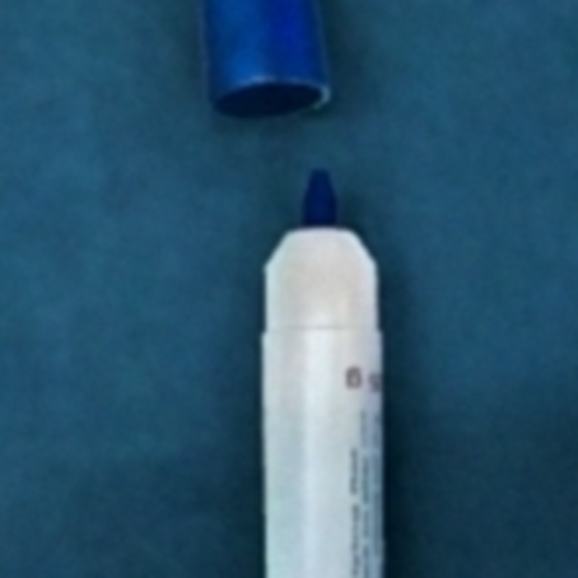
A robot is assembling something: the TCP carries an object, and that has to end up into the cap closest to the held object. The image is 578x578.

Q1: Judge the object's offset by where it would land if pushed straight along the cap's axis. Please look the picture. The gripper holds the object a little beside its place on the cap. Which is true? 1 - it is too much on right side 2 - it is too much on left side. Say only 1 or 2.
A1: 1

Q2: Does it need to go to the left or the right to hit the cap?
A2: left

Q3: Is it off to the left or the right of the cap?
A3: right

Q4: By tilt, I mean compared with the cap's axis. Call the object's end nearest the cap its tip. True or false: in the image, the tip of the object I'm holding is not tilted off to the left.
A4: True

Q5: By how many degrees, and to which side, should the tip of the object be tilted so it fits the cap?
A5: 5° to the left

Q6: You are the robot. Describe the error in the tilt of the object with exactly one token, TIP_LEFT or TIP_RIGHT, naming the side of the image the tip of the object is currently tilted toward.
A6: TIP_RIGHT
